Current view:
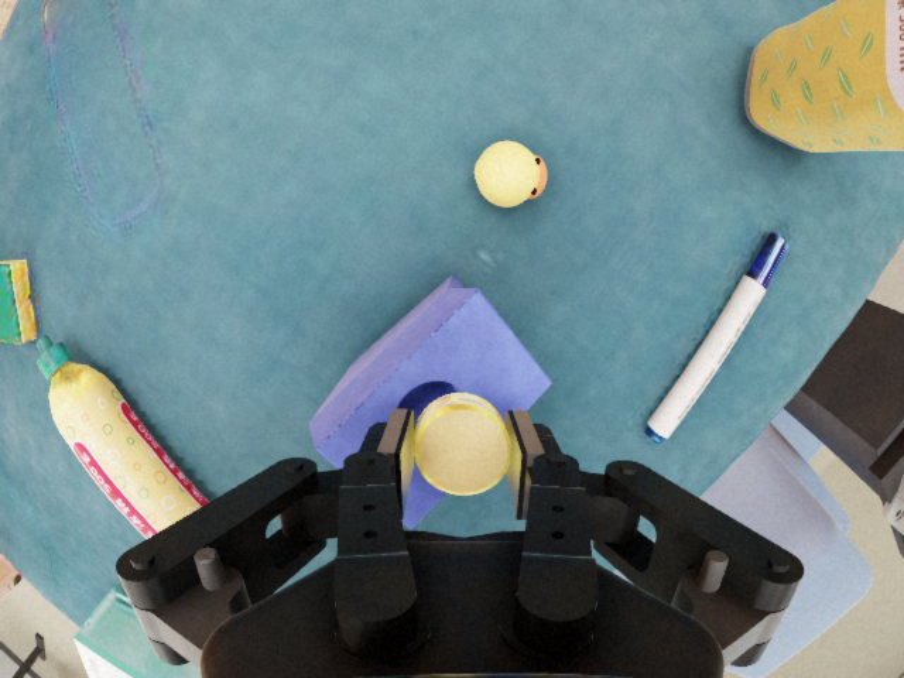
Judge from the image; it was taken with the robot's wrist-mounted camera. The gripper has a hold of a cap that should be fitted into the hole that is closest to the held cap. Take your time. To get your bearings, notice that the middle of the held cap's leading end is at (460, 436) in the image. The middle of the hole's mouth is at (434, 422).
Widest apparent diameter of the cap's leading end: 91 px
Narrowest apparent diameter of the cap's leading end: 86 px
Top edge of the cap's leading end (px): (460, 391)
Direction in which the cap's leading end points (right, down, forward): [0.00, -0.01, 1.00]
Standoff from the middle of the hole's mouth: 21 mm
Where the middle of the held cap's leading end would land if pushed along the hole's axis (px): (440, 421)
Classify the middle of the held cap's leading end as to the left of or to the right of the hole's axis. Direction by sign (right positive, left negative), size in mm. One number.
2
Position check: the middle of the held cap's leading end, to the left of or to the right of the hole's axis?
Right
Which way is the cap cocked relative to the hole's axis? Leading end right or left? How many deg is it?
21° right
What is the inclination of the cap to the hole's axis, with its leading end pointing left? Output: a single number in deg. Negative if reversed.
-21
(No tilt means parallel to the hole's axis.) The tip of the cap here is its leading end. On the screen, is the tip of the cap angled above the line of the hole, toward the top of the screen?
No
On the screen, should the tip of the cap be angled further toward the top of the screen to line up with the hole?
Yes
